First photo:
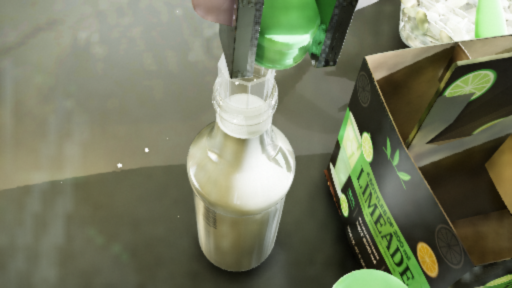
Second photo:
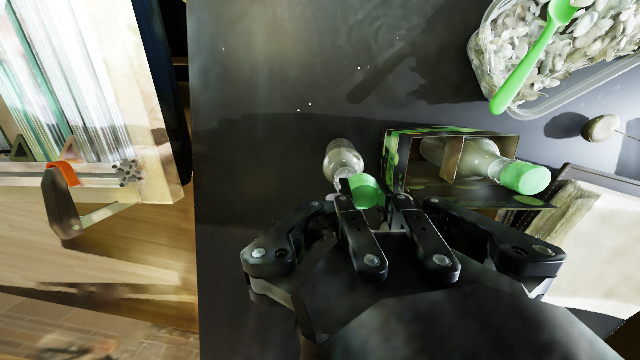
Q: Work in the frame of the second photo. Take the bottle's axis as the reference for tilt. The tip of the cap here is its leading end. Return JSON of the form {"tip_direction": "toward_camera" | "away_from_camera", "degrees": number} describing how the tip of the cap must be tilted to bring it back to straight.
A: {"tip_direction": "away_from_camera", "degrees": 13}
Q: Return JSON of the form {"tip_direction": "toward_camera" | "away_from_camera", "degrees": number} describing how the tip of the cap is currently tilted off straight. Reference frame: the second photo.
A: {"tip_direction": "toward_camera", "degrees": 13}
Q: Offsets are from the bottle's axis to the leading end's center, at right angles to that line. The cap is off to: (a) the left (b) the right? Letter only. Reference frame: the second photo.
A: b
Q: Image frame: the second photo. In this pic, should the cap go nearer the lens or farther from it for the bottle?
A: Farther
